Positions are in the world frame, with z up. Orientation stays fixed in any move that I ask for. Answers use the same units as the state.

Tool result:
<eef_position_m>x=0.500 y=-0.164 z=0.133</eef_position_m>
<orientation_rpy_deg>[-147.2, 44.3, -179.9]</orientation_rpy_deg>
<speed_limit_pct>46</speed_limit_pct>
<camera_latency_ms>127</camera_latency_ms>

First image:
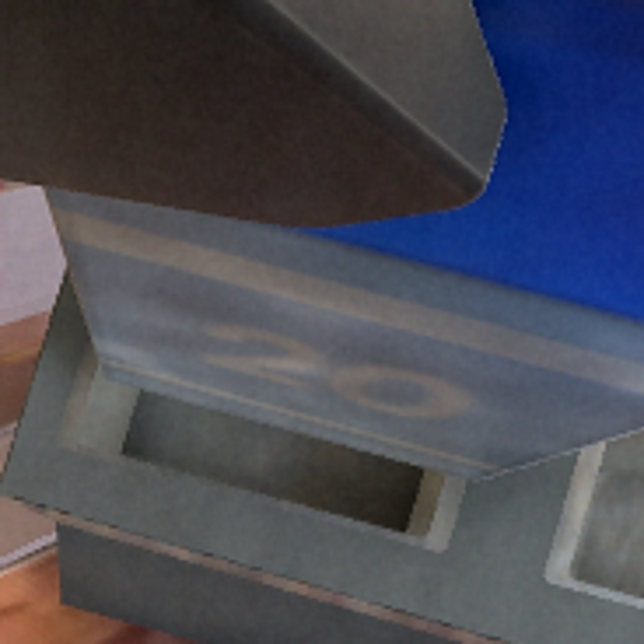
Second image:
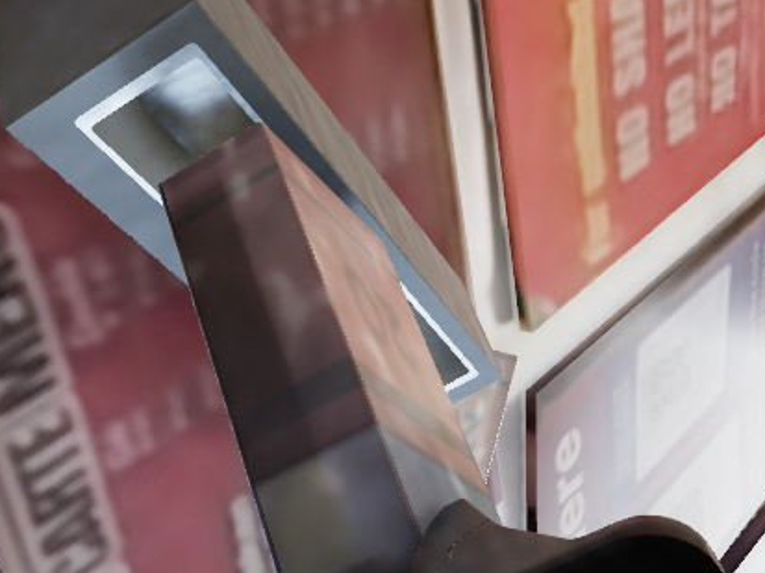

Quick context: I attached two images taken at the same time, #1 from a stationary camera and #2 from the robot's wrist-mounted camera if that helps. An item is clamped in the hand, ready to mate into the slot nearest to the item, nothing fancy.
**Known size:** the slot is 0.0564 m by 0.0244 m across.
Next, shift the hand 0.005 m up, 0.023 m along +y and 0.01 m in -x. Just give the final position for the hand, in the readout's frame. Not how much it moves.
x=0.490 y=-0.141 z=0.138
